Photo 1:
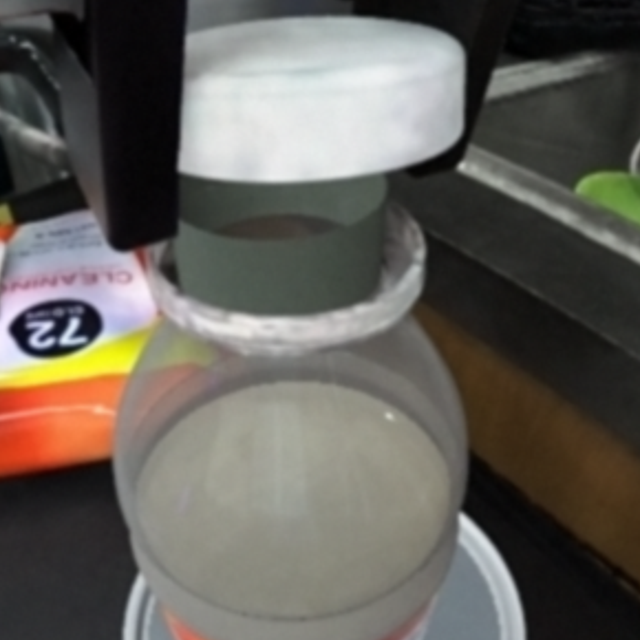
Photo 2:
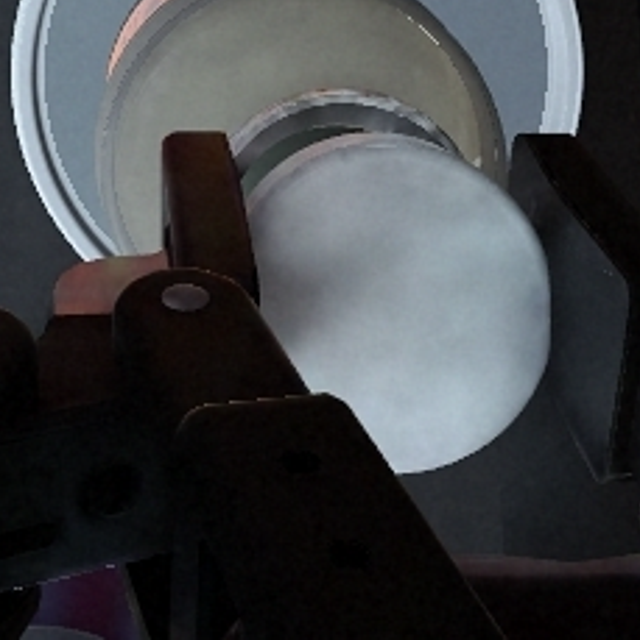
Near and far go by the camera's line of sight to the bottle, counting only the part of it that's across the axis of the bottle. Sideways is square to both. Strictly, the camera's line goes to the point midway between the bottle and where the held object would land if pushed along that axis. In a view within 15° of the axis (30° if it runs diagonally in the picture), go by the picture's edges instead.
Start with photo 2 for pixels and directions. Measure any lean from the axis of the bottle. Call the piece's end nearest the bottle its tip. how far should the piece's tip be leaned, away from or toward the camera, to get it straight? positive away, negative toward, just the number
-4°

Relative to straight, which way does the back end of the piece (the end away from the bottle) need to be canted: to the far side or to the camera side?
Far side

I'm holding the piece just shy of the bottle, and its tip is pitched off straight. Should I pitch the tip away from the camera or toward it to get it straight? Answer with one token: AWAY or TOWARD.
TOWARD

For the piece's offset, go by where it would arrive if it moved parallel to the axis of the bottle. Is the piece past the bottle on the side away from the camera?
Yes
